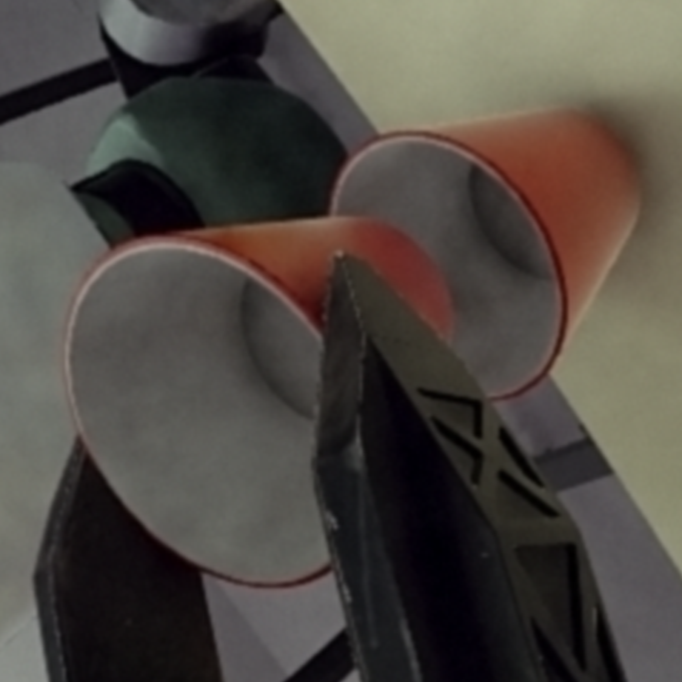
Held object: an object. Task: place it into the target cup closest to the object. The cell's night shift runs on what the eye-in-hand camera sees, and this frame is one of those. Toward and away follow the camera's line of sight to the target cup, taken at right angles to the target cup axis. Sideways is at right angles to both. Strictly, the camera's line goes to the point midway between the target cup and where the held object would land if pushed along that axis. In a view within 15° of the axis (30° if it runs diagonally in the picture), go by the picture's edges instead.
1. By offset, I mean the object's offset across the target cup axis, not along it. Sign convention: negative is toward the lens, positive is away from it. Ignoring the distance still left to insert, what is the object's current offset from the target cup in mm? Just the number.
11.2

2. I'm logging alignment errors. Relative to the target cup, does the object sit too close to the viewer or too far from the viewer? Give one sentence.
It sits too far from the viewer.

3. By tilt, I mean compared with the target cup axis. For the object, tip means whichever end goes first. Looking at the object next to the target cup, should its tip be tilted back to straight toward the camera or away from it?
Its tip should be tilted back toward the camera.
